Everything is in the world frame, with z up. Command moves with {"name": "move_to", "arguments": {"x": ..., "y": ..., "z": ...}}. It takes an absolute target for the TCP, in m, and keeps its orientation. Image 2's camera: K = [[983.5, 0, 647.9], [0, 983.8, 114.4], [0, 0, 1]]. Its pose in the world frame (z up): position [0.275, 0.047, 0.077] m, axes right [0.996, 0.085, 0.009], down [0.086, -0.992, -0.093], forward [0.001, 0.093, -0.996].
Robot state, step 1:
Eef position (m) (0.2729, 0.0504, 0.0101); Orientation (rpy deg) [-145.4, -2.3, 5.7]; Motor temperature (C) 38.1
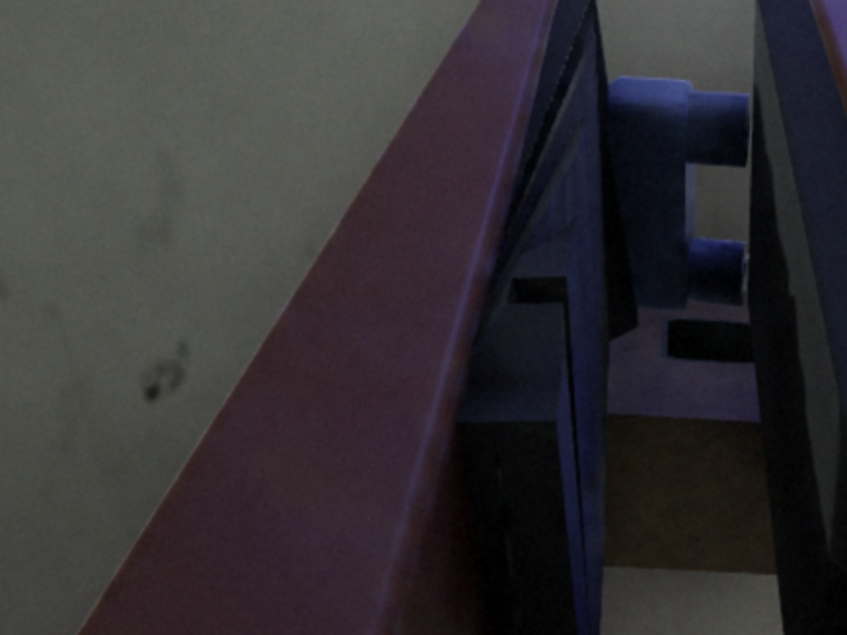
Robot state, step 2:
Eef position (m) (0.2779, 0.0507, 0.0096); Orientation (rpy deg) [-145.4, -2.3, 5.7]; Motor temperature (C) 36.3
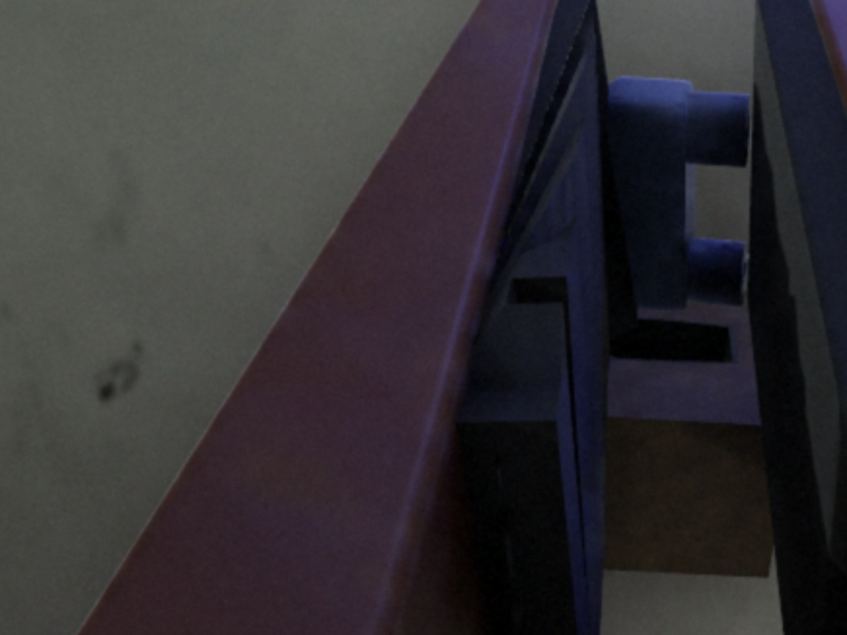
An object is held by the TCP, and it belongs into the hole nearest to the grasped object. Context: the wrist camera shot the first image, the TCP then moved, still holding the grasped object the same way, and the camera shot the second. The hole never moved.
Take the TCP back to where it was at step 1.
{"name": "move_to", "arguments": {"x": 0.2729, "y": 0.0504, "z": 0.0101}}
